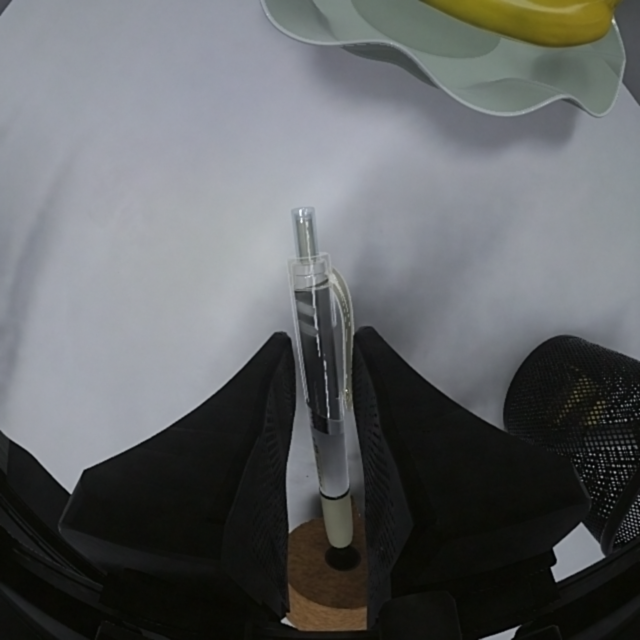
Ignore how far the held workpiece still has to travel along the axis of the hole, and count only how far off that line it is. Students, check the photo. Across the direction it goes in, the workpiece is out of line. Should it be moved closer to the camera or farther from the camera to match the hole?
Closer

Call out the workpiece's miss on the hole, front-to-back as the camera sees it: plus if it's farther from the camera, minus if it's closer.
+2.6 mm

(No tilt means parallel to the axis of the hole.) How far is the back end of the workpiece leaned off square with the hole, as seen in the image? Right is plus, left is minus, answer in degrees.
-8°

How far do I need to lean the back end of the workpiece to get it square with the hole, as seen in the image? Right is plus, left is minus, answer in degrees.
8°

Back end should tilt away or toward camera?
away

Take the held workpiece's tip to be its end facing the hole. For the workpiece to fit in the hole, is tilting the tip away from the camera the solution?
No

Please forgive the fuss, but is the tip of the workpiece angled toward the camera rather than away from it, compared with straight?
No

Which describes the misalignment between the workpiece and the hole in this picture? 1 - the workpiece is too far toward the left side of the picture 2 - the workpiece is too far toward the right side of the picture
1

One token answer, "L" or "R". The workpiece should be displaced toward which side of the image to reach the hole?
R

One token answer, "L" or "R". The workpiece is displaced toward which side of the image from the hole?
L
